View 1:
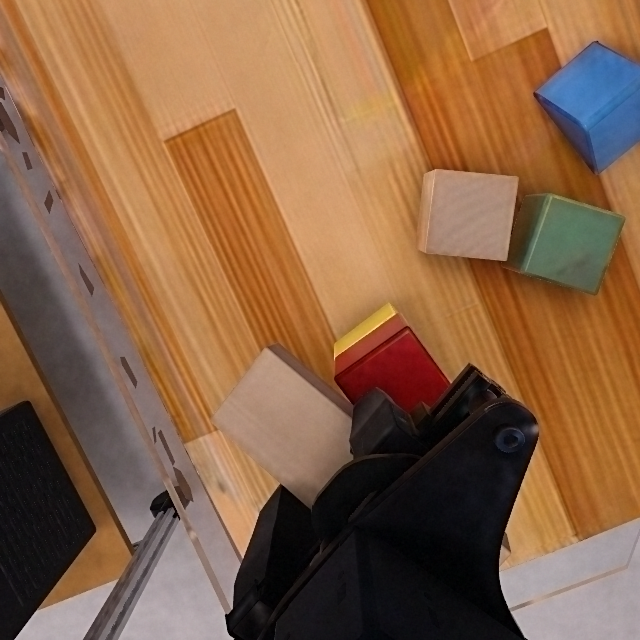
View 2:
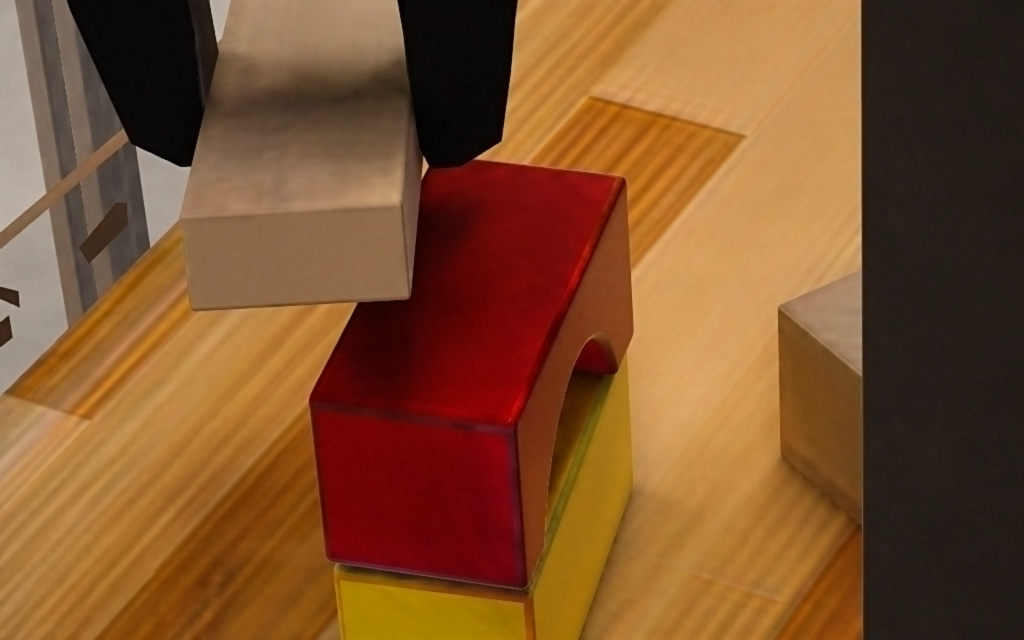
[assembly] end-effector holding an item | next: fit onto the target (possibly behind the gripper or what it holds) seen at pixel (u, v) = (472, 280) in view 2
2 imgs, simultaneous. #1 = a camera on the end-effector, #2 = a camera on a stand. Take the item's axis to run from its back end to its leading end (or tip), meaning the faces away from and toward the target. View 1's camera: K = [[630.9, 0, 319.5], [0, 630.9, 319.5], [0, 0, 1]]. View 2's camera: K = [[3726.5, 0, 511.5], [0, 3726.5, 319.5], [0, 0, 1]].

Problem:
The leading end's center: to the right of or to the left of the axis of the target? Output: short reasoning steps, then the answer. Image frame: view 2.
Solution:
Leading end at (320,175), target at (472,280)
Gap along the axis ≈ 11.7 mm
Pushed straight on, it lands at (328,242)
Its miss has a component of 139.6 px to the left
Scale that way ≈ 7.04 px/mm
Offset = 139.6 / 7.04 = 19.8 mm
Final answer: left
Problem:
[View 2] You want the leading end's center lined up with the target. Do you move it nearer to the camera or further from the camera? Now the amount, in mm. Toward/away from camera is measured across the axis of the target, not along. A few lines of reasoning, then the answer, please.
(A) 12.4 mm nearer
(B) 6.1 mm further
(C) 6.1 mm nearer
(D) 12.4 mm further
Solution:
View 2: leading end at (320,175), target at (472,280)
View 1: leading end at (359,469), target at (425,427)
Let g be the gap along the axis, d the offset away from view 2's camera, and s the offset to the right in view 2
s ≈ -19.8 mm
In view 2 it looks 16.5 mm out along the axis: 0.81 g + 0.59 d + 0.01 s = 16.5
In view 1 it looks 5.1 mm out along the axis: 0.36 g - 0.77 d - 0.53 s = 5.1
Solving: g = 11.6 mm, d = 12.4 mm
Final answer: A
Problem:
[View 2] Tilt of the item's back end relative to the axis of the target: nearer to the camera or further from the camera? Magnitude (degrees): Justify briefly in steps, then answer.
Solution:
Leading end at (320,175)
10 mm back along its center line: (314,110)
If it were straight, that would be at (314,117)
The difference has a component of 8.3 px further from the camera
At about 3.95 px/mm, that's 8.3 / 3.95 = 2.1 mm
Its back end leans asin(2.1 / 10) = 12° that way, so its leading end points nearer to the camera
Final answer: 12 degrees further
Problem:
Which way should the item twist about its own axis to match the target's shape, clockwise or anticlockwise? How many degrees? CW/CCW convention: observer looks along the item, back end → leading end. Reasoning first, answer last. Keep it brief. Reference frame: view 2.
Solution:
Across its leading end, its midline runs from (218,181) to (423,169)
Matched to the target, that would run from (225,170) to (418,181)
So it's rolled about 16° anticlockwise
Final answer: 16 degrees clockwise
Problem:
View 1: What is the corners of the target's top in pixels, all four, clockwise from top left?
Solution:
(332,379), (409,325), (516,474), (439,523)
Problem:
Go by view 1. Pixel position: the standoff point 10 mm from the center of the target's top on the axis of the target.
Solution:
(429,438)
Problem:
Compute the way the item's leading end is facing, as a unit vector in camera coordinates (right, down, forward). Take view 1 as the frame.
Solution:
[0.20, -0.05, 0.98]
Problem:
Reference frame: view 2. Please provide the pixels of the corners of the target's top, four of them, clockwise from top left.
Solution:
(434,149), (629,171), (514,426), (302,397)
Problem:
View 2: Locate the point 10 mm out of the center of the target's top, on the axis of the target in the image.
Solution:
(467,223)
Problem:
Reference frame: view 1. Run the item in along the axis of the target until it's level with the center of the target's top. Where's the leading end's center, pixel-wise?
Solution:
(358,455)
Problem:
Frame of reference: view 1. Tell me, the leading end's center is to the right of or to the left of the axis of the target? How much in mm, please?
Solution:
23.0 mm left
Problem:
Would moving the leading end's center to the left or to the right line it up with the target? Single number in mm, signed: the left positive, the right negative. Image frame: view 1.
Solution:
-23.0
